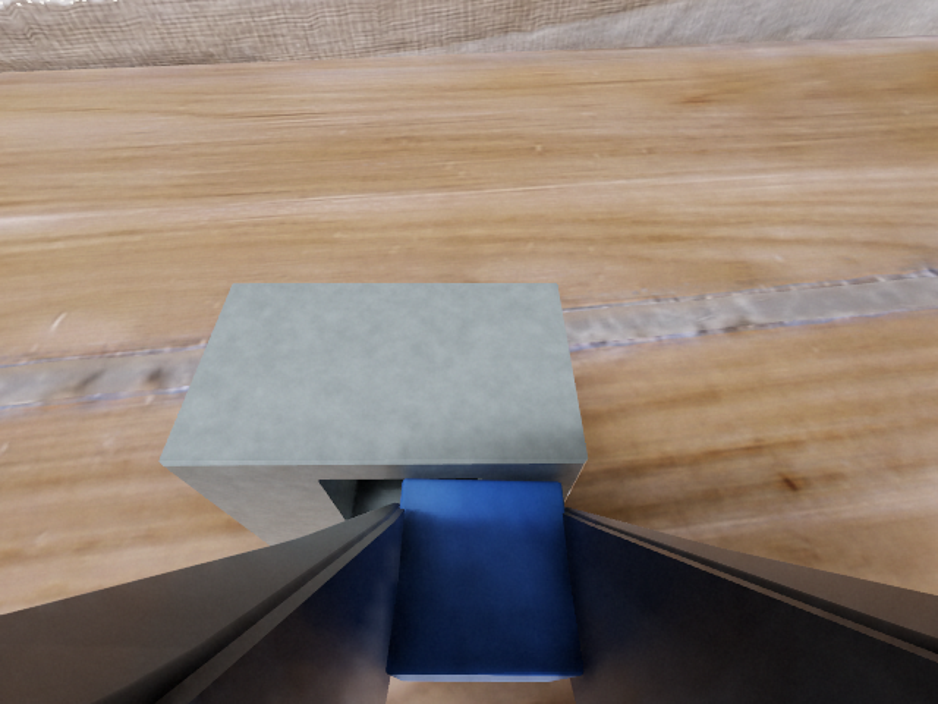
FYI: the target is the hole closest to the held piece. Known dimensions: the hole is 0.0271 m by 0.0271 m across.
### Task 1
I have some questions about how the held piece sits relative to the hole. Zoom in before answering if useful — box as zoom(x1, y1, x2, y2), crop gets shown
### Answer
zoom(280, 174, 810, 704)
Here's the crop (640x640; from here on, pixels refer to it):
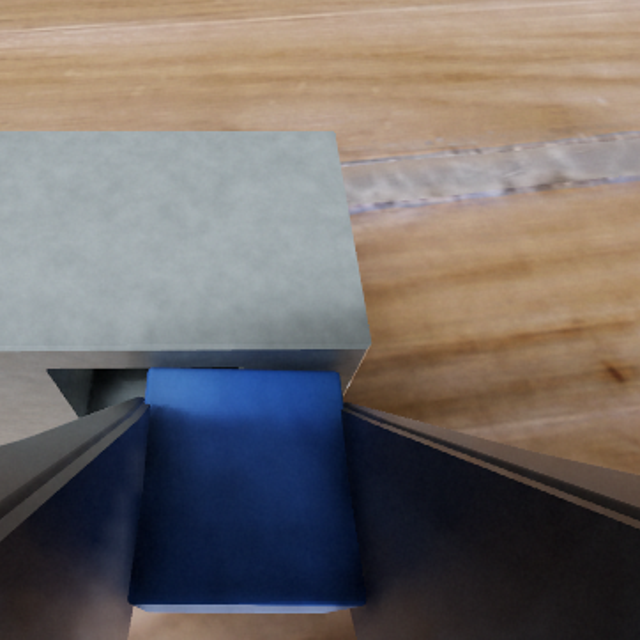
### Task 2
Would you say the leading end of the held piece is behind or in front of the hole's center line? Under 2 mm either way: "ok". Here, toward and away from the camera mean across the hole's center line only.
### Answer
in front
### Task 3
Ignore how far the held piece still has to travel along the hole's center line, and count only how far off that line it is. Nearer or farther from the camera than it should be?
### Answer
nearer
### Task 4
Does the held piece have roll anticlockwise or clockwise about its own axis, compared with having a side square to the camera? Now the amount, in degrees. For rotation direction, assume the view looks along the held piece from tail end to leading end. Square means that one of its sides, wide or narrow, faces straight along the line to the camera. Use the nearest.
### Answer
4° clockwise
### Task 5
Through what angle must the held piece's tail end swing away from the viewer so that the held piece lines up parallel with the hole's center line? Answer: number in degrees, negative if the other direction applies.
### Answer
1
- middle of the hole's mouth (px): [154, 400]
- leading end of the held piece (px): [238, 400]
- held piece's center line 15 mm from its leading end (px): [239, 512]
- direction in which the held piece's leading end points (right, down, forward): [0.00, -0.79, 0.61]
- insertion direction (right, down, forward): [-0.01, -0.80, 0.60]
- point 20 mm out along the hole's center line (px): [144, 551]
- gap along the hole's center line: 0.9 mm
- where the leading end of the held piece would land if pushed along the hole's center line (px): [238, 394]
